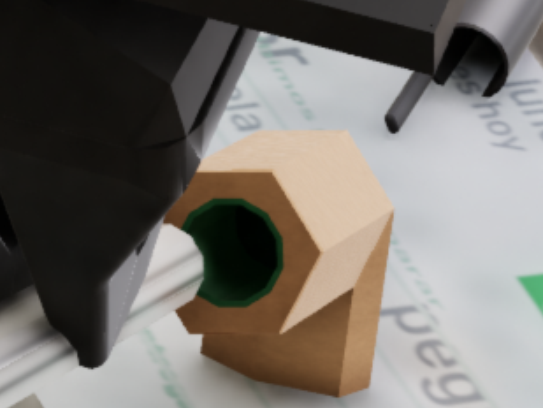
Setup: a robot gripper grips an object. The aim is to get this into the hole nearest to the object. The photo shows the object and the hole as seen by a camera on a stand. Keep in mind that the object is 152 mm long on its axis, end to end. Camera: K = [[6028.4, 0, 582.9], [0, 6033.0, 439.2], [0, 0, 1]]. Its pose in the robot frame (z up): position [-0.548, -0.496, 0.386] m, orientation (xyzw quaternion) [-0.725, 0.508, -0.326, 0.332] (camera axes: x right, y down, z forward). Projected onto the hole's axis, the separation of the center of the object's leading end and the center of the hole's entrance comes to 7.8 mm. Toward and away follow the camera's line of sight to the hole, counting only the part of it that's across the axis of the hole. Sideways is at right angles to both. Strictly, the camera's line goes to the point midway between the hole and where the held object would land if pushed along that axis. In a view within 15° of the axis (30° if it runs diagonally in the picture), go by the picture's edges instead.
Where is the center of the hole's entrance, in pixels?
(229, 252)
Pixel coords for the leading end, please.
(161, 267)
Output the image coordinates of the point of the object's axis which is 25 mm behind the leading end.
(100, 301)
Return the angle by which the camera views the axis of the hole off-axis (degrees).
17
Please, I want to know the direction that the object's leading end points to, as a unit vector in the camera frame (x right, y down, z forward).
[0.20, -0.17, 0.96]
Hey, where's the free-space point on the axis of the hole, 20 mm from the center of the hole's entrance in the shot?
(183, 279)
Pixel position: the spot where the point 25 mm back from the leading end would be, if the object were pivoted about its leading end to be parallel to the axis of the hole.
(99, 302)
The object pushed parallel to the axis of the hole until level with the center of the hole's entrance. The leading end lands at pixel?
(179, 257)
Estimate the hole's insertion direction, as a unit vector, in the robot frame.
[0.93, 0.00, -0.37]
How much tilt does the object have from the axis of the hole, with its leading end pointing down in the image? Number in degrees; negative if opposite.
0
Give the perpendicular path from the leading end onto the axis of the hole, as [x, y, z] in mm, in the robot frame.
[0.8, -5.7, 1.9]
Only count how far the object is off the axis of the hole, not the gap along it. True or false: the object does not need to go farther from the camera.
True
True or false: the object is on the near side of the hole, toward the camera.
False
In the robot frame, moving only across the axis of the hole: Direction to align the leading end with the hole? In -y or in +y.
-y
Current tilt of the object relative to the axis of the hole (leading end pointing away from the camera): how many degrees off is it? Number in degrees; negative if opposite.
0
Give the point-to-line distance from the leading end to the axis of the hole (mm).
6.0
